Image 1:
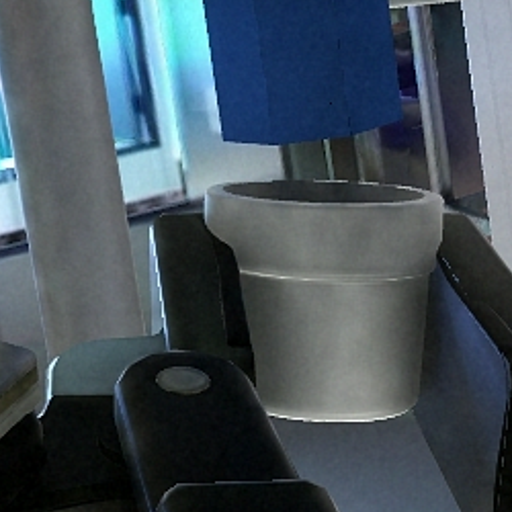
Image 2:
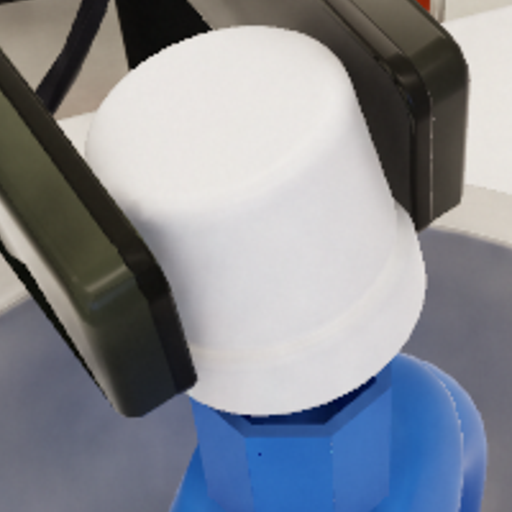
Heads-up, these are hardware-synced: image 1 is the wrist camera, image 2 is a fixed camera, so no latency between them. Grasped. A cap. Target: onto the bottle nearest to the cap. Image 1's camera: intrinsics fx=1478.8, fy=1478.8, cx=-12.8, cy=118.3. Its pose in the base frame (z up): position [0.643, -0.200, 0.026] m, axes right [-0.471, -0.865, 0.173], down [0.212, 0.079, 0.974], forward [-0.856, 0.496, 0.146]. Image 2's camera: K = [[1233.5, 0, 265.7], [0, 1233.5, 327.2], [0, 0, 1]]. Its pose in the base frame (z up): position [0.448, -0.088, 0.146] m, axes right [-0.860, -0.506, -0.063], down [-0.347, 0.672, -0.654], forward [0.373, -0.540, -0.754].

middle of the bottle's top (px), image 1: (312, 124)
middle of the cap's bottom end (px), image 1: (322, 191)
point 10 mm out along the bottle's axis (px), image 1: (324, 213)
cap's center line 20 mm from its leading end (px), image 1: (317, 372)
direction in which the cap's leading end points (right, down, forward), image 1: [0.01, -1.00, -0.06]
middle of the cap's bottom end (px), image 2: (286, 300)
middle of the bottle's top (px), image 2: (290, 354)
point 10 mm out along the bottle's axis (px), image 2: (285, 282)
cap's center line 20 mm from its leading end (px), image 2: (222, 138)
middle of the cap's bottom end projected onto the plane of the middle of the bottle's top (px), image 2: (290, 353)
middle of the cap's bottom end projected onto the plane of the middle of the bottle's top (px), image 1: (312, 124)
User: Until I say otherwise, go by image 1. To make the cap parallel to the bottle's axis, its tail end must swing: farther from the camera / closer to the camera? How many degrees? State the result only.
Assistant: farther, 7°
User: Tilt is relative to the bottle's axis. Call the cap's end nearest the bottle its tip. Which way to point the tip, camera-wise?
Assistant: Toward the camera.
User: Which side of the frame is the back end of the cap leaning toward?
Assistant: Left
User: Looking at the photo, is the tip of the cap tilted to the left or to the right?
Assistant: To the right.
